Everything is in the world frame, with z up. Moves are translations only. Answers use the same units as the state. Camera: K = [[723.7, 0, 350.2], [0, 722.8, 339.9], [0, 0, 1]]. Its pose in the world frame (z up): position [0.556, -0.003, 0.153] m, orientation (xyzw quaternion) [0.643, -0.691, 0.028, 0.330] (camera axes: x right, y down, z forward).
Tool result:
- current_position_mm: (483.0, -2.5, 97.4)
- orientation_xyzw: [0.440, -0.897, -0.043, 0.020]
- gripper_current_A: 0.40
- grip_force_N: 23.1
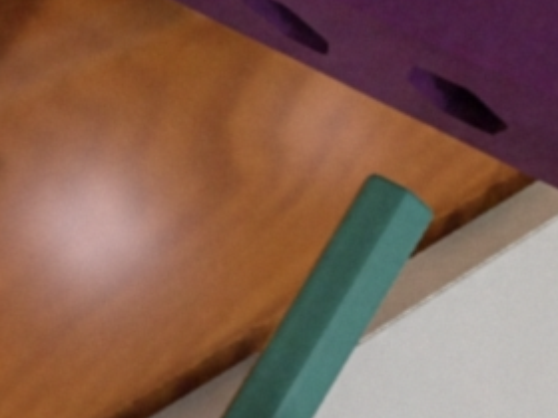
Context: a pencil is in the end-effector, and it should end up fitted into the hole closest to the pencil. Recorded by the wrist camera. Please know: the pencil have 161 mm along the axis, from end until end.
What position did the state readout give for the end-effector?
(483.0, -2.5, 97.4)
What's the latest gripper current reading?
0.40 A
